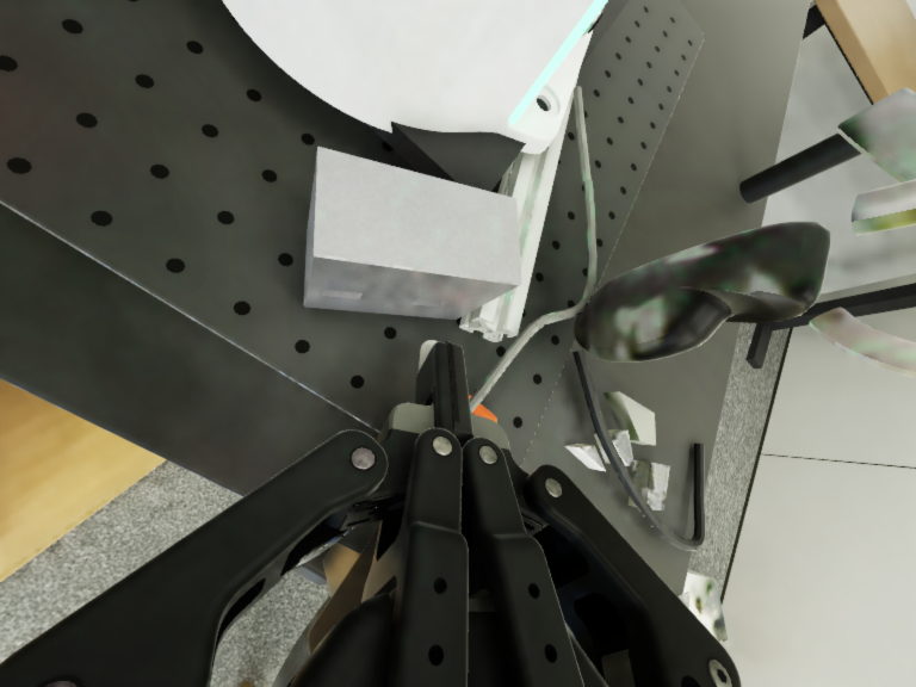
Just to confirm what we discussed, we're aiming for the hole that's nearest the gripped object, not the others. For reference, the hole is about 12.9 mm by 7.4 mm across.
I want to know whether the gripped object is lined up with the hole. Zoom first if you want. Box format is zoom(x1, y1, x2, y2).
zoom(370, 270, 490, 390)
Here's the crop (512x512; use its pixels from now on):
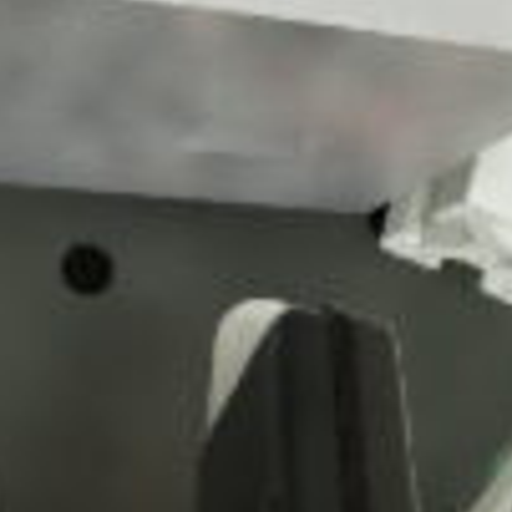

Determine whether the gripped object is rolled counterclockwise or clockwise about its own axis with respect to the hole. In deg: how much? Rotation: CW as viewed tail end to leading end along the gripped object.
23° counterclockwise

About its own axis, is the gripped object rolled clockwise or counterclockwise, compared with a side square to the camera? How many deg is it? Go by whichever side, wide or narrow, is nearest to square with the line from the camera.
3° counterclockwise

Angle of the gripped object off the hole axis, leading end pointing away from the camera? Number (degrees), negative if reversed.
9

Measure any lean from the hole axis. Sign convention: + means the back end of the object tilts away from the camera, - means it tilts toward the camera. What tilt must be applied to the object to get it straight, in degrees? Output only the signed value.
+9

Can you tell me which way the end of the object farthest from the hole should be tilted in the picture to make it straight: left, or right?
Right

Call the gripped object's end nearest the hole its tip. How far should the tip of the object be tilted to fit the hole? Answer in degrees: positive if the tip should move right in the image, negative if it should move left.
-6°

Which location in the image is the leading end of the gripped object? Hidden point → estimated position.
(267, 306)

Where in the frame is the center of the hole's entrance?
(253, 144)

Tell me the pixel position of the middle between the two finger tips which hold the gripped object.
(293, 384)

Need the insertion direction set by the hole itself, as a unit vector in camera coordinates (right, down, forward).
[-0.03, -0.98, 0.17]

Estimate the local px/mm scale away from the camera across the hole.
3.0

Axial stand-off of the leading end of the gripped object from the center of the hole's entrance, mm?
15.6 mm

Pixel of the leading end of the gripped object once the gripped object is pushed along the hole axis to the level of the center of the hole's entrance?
(264, 141)

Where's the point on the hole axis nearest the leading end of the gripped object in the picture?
(256, 307)
